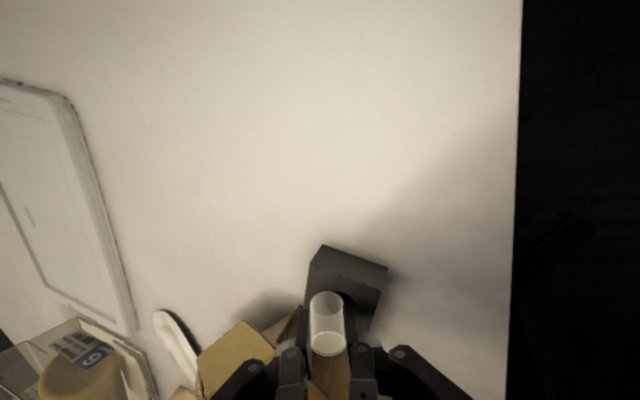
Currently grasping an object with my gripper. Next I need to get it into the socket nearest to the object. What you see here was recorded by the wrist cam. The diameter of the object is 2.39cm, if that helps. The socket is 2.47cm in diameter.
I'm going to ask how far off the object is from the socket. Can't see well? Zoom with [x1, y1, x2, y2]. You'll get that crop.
[250, 260, 370, 380]
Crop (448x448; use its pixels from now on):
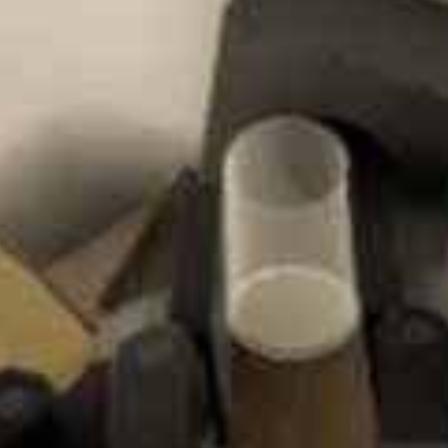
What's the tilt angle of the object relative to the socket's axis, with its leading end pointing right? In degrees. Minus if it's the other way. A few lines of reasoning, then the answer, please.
Leading end at (286, 165)
30 mm back along its center line: (292, 299)
If it were straight, that would be at (224, 292)
The difference has a component of 65.0 px right
At about 6.12 px/mm, that's 65.0 / 6.12 = 10.6 mm
Its tail end leans asin(10.6 / 30) = 21° that way, so its leading end points left
Answer: -21
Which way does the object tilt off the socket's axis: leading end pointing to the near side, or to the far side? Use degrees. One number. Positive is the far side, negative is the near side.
8
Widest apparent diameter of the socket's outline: 131 px
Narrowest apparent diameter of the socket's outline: 88 px
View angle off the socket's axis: 48 degrees
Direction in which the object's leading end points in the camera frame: [-0.01, -0.41, 0.91]
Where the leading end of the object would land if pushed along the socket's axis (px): (294, 148)
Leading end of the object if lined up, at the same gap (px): (329, 185)
